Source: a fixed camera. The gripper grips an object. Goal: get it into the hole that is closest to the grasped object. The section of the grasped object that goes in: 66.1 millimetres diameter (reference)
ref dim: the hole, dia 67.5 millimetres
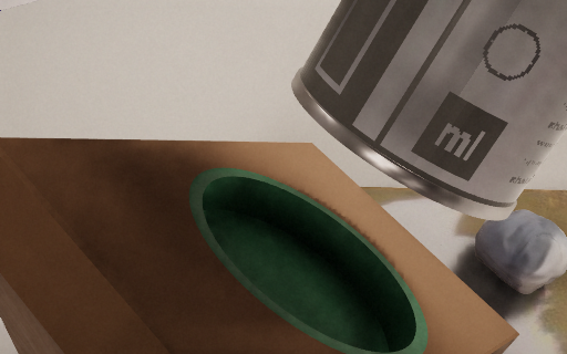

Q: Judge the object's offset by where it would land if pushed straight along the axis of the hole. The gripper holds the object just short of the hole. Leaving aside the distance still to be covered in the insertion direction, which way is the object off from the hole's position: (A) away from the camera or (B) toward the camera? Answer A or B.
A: A
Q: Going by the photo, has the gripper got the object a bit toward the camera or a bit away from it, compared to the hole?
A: A bit away from the camera, 10.6 mm.
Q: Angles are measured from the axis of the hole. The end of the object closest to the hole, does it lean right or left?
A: It leans right.
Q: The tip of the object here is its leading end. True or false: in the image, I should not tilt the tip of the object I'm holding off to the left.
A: False
